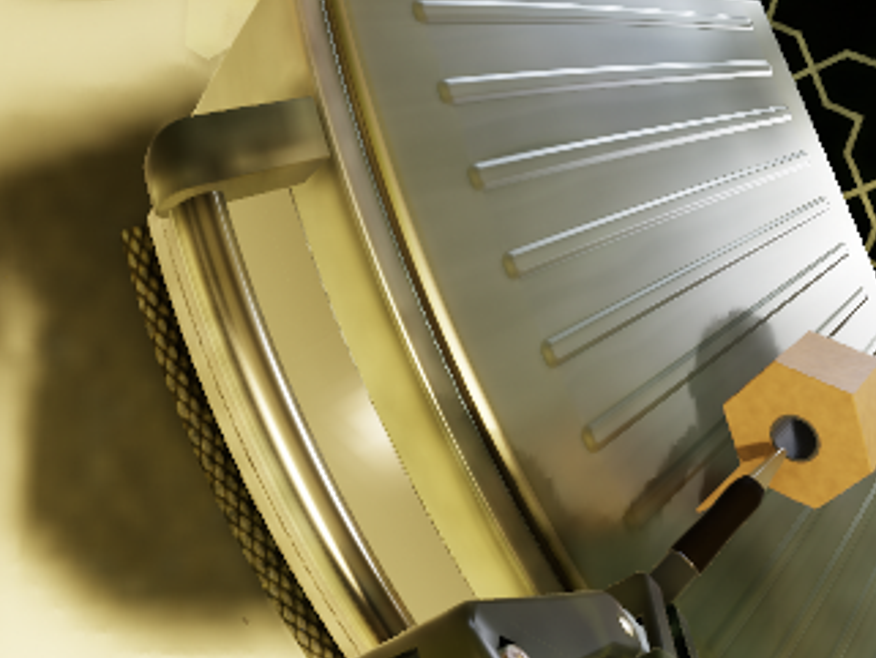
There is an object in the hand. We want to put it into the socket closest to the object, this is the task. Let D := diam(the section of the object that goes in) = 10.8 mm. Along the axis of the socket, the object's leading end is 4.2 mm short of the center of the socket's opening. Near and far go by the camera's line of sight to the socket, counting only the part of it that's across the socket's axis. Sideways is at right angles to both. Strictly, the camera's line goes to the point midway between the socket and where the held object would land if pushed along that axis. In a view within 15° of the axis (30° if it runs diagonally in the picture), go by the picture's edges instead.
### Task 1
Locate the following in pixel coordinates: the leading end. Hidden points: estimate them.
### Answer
[784, 450]

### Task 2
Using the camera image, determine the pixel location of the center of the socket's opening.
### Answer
[794, 439]

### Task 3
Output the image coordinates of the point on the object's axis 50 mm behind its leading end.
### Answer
[678, 568]

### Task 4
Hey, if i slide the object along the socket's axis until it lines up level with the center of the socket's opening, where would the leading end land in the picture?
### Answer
[789, 444]

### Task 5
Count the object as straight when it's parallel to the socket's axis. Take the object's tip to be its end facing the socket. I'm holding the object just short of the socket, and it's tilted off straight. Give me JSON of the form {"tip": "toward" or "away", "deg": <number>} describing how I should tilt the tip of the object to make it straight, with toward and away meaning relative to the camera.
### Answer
{"tip": "away", "deg": 20}

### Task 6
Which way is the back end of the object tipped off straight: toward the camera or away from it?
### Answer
The back end is tipped away from the camera.
